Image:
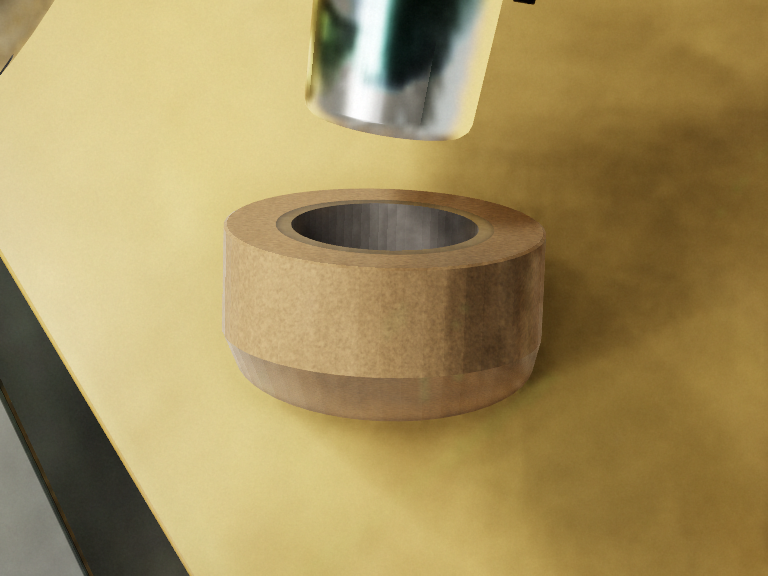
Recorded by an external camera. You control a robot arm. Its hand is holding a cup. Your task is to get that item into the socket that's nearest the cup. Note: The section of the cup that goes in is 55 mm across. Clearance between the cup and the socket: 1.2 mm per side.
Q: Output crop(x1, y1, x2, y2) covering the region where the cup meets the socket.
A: crop(150, 0, 560, 410)
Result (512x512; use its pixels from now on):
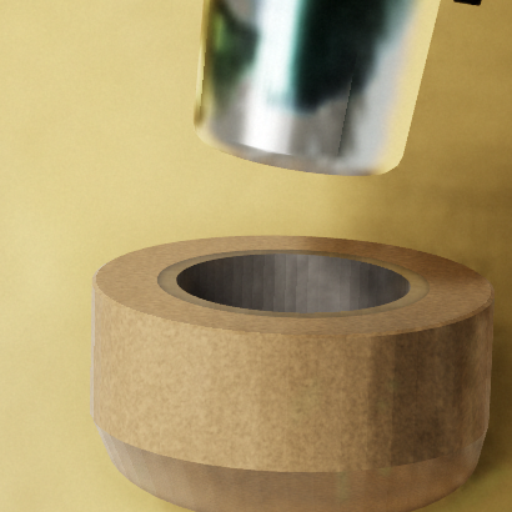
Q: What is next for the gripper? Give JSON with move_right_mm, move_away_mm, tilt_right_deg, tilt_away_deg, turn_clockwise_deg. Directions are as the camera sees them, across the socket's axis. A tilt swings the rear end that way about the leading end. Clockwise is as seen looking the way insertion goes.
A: {"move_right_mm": 0.6, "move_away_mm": -0.2, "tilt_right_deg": -7, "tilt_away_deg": -3, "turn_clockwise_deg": 0}
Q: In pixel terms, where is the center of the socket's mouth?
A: [293, 282]
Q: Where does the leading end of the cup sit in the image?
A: [295, 155]
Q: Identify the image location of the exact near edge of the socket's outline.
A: [292, 312]
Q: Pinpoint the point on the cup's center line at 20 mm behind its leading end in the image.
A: [308, 74]
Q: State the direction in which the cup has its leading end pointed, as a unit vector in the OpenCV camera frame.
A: [-0.16, 0.96, 0.23]
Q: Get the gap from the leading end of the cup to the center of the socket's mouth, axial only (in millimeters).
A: 31.8
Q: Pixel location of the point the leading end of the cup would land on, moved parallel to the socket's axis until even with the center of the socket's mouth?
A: [290, 282]
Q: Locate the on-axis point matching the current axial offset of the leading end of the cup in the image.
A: [297, 155]
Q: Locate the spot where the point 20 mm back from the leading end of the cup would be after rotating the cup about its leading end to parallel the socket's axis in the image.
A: [297, 74]
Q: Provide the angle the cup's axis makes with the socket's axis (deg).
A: 8
